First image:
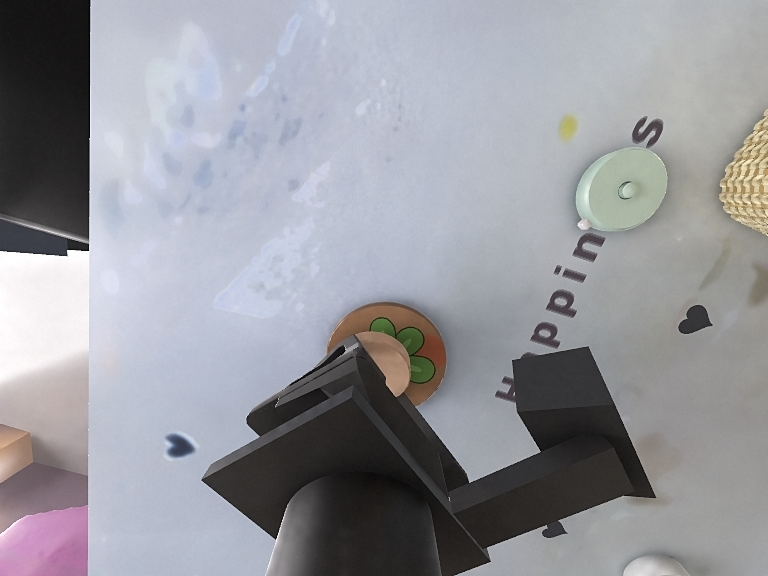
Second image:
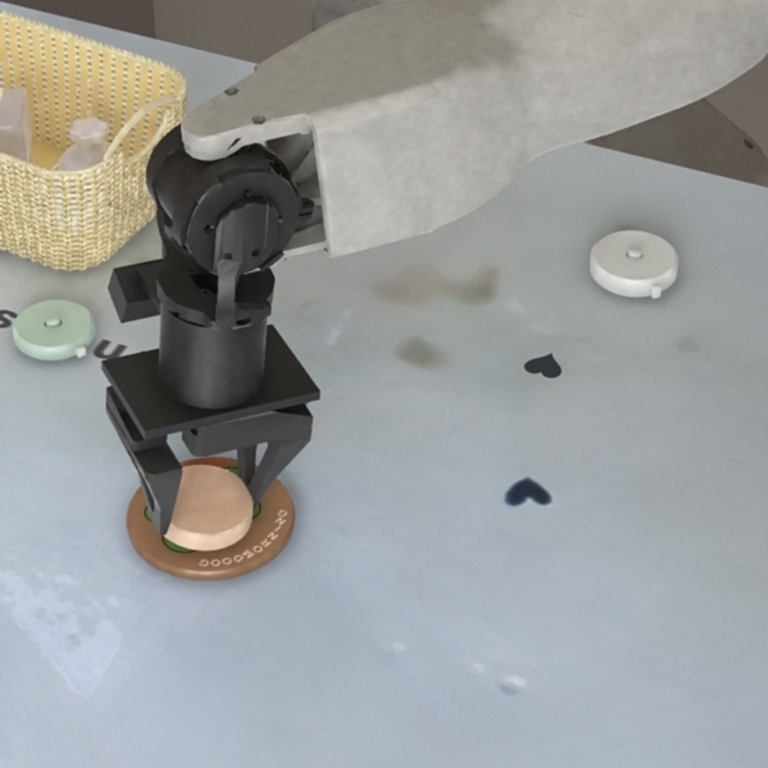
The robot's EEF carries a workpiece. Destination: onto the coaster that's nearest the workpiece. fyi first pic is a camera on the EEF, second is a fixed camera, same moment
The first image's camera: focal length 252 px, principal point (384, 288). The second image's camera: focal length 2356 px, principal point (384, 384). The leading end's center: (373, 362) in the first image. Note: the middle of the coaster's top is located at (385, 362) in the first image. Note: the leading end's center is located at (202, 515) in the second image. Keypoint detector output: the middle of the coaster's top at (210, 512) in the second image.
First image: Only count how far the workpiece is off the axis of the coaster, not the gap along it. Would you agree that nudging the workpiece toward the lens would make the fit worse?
Yes
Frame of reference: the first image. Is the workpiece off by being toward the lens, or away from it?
Toward the lens, 1.9 mm.
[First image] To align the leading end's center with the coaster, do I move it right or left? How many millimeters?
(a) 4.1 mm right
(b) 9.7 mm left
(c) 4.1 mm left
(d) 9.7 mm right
d
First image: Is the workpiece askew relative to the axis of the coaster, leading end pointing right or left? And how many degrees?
0°
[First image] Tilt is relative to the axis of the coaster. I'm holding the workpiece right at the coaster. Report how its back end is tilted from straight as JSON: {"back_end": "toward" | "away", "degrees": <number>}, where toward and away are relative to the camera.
{"back_end": "away", "degrees": 7}
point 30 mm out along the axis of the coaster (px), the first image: (383, 385)
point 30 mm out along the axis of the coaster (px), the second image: (208, 474)
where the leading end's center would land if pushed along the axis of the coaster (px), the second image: (202, 523)
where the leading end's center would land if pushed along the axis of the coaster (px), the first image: (373, 358)
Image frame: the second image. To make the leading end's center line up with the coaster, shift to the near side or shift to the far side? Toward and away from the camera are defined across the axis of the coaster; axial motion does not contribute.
far side
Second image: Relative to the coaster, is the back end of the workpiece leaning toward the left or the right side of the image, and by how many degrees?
Toward the right side, 6 degrees
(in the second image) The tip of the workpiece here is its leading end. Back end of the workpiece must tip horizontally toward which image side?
Left
